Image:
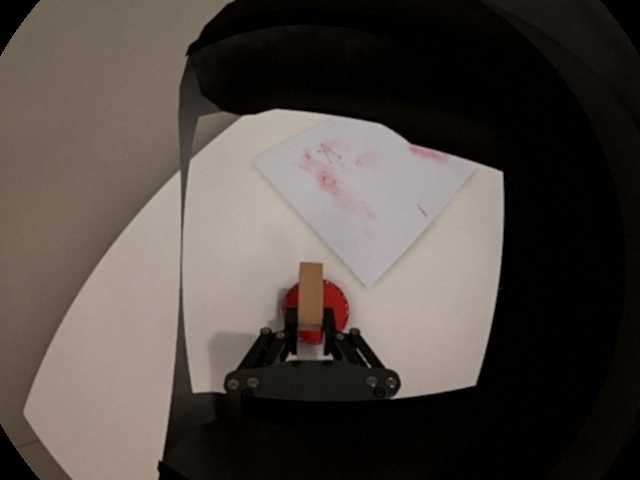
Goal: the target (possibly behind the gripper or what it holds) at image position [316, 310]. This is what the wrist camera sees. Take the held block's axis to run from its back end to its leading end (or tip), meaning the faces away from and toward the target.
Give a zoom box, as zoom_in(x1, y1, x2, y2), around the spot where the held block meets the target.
zoom_in(190, 250, 360, 420)
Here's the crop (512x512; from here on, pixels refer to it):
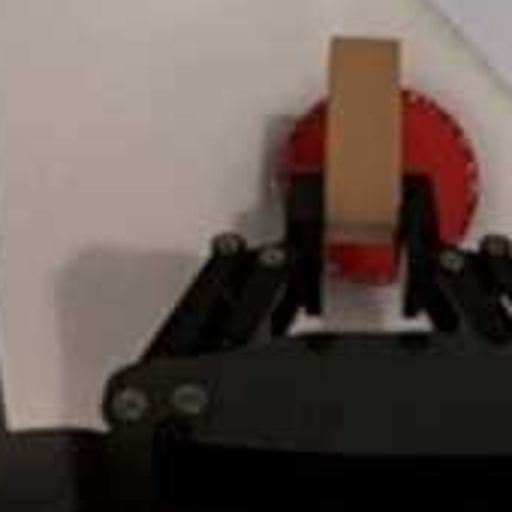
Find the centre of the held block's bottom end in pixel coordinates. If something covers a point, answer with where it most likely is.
x=358, y=159
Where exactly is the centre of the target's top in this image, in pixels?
x=381, y=183
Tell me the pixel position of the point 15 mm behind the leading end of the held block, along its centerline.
x=360, y=143
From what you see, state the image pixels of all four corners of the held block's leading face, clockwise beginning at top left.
x=328, y=78, x=390, y=81, x=389, y=243, x=323, y=241
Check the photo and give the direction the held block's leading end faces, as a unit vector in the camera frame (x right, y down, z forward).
[-0.09, 0.48, 0.87]
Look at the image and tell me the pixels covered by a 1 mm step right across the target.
3.2
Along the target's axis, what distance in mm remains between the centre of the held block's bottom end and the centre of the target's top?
Unclear when looking along the axis: roughly 31 to 56 mm. A side view would settle it.
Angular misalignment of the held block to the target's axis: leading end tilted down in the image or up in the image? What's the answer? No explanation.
down
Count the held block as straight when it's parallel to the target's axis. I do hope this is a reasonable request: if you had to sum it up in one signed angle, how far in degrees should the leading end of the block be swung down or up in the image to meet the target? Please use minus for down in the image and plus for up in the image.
+8°
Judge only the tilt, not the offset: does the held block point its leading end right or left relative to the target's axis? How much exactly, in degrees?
5° right
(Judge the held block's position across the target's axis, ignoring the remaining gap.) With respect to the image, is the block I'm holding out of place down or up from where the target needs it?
up
